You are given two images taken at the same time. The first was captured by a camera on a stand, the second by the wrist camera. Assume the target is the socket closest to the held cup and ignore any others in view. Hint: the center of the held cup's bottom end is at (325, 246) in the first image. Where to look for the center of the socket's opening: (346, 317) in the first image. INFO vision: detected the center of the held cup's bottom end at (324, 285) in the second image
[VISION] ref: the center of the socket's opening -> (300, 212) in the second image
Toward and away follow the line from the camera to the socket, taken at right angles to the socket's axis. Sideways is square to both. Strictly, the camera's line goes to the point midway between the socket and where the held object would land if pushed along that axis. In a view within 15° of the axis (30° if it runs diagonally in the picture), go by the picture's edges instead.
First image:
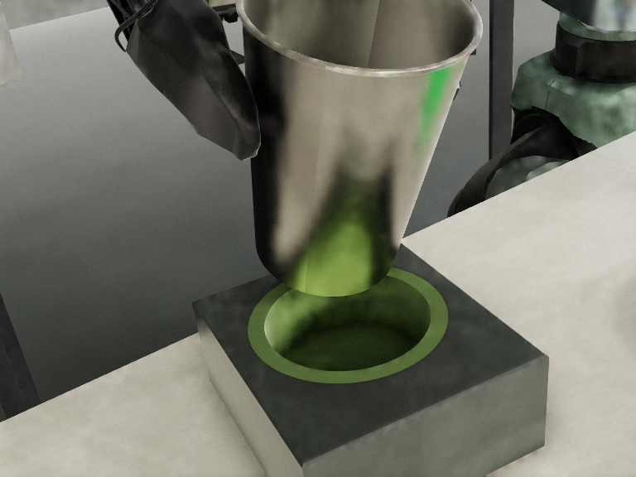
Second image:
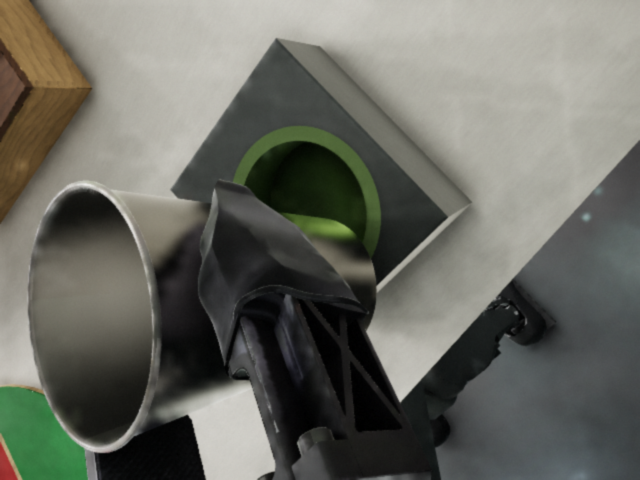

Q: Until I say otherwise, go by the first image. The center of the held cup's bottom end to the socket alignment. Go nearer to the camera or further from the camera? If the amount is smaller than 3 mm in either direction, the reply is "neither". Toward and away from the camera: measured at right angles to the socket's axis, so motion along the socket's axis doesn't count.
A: Nearer
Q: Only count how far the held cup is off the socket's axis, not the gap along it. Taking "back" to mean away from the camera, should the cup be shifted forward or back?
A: forward
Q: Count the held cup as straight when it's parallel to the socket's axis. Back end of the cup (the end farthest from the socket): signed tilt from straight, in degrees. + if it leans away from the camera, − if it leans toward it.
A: -14°
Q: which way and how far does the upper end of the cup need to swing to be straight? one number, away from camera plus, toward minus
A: +14°
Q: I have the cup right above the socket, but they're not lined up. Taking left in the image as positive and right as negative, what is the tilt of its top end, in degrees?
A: -11°
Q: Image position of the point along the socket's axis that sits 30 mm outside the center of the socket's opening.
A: (337, 229)
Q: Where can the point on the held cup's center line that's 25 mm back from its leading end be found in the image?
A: (334, 186)
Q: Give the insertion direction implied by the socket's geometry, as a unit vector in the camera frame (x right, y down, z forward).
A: [0.11, 0.86, 0.49]
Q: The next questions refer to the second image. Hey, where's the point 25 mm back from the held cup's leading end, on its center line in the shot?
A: (268, 292)
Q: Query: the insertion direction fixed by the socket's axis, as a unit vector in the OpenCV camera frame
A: [0.45, -0.20, 0.87]
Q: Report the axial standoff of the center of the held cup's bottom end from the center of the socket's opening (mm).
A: 9.8
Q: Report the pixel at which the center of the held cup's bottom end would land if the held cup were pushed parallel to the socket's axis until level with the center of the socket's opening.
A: (337, 278)
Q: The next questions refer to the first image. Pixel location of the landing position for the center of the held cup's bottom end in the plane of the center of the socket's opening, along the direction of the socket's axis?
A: (328, 272)
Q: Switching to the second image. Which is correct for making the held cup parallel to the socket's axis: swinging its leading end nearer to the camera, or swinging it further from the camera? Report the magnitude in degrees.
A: 10 degrees further
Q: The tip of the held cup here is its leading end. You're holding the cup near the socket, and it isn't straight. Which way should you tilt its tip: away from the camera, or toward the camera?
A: away
